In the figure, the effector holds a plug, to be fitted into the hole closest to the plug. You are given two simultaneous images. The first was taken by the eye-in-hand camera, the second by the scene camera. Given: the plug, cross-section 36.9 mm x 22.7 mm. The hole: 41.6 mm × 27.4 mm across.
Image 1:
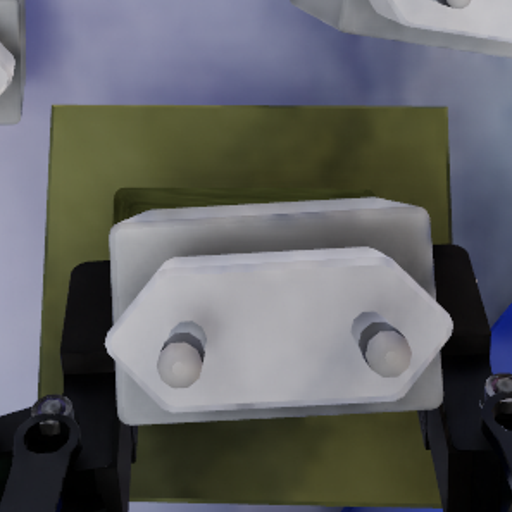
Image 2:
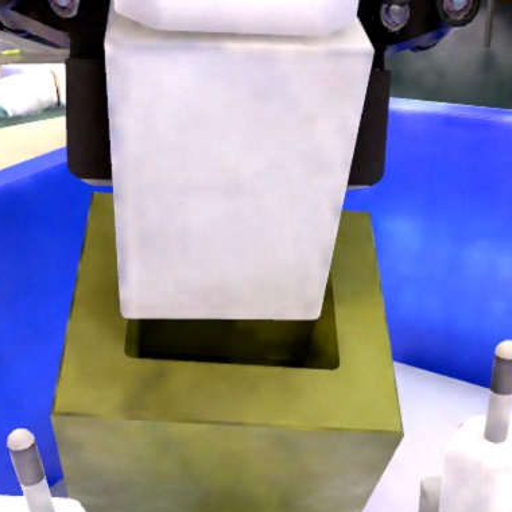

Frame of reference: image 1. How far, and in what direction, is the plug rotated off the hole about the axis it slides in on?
4 degrees counterclockwise
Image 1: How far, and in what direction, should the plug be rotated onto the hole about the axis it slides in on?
4 degrees clockwise
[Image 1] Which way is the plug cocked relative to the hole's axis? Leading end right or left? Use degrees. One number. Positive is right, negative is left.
-1
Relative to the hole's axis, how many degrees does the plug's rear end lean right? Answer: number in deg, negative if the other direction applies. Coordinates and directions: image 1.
+1
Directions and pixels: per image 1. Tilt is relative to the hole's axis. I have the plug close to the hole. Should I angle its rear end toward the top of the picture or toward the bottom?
Top
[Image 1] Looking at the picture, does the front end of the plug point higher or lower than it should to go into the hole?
higher
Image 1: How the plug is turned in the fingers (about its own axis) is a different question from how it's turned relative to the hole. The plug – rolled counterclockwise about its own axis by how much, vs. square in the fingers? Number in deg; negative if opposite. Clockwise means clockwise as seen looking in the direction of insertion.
0
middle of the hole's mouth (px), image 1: (244, 276)
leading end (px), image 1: (266, 279)
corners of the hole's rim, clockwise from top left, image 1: (114, 187), (376, 189), (380, 370), (108, 365)
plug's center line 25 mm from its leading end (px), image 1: (270, 295)
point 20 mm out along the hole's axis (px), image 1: (241, 266)
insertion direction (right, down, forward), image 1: [0.05, 0.27, 0.96]
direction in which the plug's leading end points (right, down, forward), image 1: [0.03, 0.13, 0.99]
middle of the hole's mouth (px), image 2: (233, 309)
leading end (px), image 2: (218, 283)
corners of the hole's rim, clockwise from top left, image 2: (135, 254), (330, 267), (340, 370), (123, 357)
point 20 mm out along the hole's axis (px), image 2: (243, 235)
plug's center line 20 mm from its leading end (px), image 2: (224, 191)
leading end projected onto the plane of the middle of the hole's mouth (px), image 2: (216, 305)
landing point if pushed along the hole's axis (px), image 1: (266, 282)
